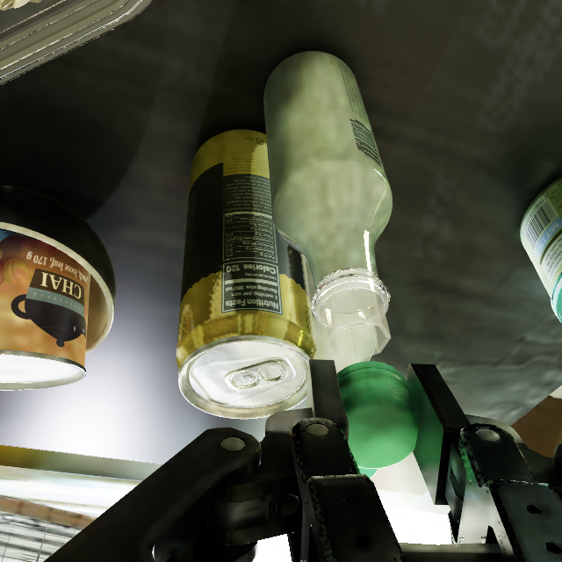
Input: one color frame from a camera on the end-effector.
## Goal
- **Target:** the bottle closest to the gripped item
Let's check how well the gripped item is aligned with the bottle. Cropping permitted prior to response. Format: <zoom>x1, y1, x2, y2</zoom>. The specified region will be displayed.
<zoom>250, 320, 470, 540</zoom>
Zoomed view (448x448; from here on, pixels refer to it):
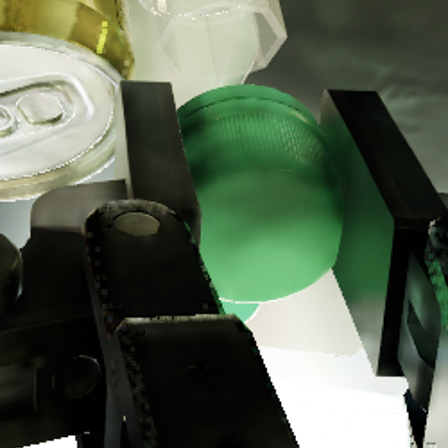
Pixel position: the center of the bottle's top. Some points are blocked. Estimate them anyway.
x=220, y=43
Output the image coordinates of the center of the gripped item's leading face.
x=239, y=154
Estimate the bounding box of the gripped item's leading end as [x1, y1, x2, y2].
[154, 83, 324, 220]
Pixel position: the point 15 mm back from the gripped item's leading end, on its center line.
x=253, y=221
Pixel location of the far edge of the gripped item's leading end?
x=252, y=219
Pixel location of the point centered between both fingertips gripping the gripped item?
x=241, y=146
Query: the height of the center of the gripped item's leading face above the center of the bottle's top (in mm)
18.9 mm
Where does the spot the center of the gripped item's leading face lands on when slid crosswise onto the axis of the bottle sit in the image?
x=239, y=145
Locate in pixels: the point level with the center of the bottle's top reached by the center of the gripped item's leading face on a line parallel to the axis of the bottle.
x=219, y=52
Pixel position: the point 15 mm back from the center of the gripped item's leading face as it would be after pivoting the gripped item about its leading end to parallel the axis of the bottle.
x=256, y=246
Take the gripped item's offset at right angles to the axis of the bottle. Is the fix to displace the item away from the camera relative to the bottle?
No
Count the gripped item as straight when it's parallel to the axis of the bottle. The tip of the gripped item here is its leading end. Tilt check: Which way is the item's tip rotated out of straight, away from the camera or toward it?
The tip is rotated 20° away from the camera.
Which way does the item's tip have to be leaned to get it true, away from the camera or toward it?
Toward
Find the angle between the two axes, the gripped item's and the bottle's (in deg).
20°
